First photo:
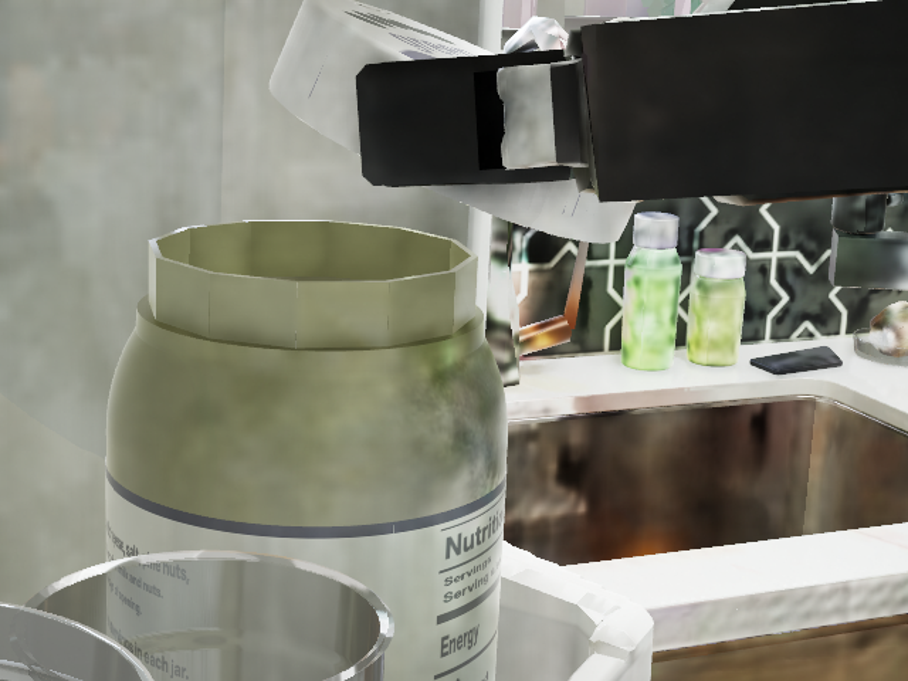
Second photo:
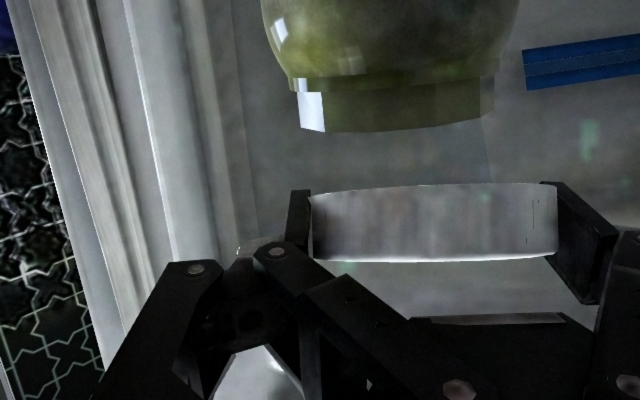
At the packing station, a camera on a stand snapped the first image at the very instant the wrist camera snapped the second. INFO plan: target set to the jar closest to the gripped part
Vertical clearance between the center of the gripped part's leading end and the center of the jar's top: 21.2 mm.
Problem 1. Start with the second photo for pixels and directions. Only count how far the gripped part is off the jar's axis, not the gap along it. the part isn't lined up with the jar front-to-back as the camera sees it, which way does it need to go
back, away from the camera
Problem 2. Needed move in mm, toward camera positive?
-29 mm
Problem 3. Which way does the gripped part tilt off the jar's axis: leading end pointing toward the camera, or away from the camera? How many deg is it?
away, 22 degrees
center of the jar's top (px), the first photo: x=313, y=246
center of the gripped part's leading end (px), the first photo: x=446, y=158
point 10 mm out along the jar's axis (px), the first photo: x=313, y=199
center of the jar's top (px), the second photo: x=393, y=115
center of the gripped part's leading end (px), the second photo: x=425, y=194
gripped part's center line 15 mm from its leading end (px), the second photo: x=427, y=241
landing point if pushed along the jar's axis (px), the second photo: x=422, y=127
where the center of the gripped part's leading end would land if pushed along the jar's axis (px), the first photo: x=442, y=264
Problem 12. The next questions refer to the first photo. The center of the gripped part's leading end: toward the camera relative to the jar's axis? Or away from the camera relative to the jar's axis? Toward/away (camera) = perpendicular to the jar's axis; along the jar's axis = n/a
toward
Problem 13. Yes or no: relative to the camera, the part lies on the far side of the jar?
No
